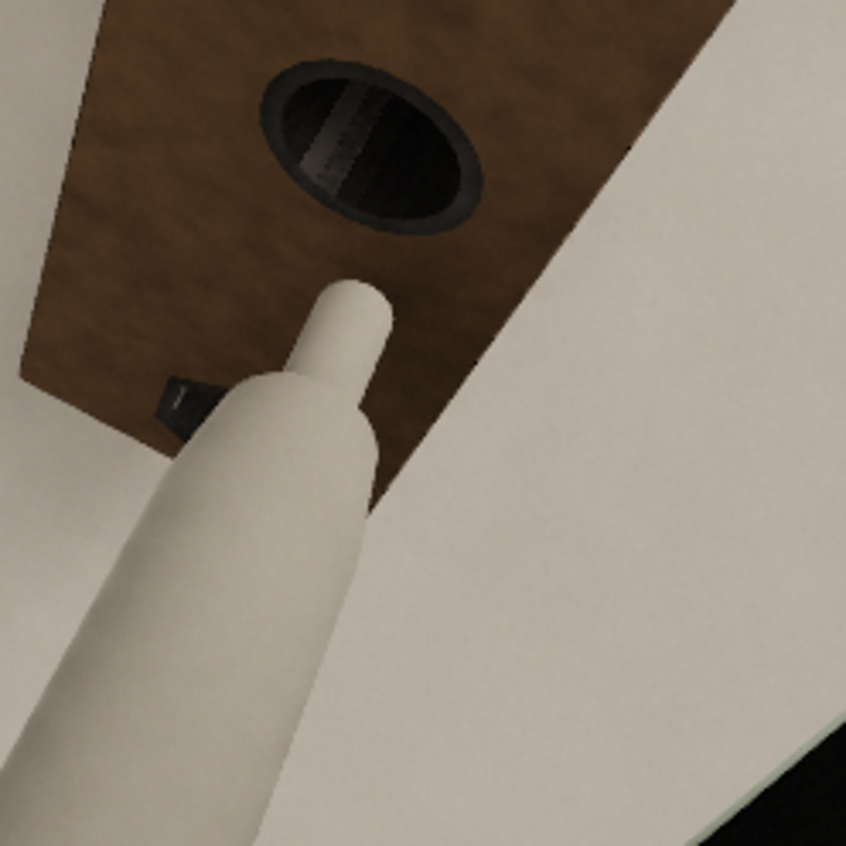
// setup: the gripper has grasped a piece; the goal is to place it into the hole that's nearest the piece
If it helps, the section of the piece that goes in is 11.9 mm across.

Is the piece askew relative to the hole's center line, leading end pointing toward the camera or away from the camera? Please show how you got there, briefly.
If it were straight, the piece would be seen about 57° from end-on
It's seen about 37° from end-on
Its rear end leans 57 - 37 = 20° toward the camera, so its leading end points away from the camera
Answer: Away
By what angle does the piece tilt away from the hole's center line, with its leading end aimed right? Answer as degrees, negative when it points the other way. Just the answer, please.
-1
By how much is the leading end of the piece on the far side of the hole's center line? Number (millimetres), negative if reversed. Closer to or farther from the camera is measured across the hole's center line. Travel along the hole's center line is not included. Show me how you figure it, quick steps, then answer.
Leading end at [354, 313], hole at [370, 151]
Gap along the axis ≈ 16.0 mm
Pushed straight in, it lands at [442, 147]
Its miss has a component of 38.8 px toward the camera
Scale that way ≈ 8.64 px/mm
Offset = 38.8 / 8.64 = 4.5 mm
Answer: -4.5
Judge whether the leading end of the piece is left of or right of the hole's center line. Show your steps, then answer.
Leading end at [354, 313], hole at [370, 151]
Gap along the axis ≈ 16.0 mm
Pushed straight in, it lands at [442, 147]
Its miss has a component of 61.9 px right
Scale that way ≈ 13.85 px/mm
Offset = 61.9 / 13.85 = 4.5 mm
Answer: Right
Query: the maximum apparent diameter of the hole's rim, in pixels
196
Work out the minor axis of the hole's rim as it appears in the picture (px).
120
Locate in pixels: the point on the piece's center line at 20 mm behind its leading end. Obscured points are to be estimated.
[265, 505]
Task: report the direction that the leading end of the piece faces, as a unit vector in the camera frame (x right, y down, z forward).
[0.22, -0.53, 0.82]
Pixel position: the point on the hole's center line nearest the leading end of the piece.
[278, 313]
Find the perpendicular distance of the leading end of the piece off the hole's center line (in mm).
6.3
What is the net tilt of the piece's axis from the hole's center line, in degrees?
21
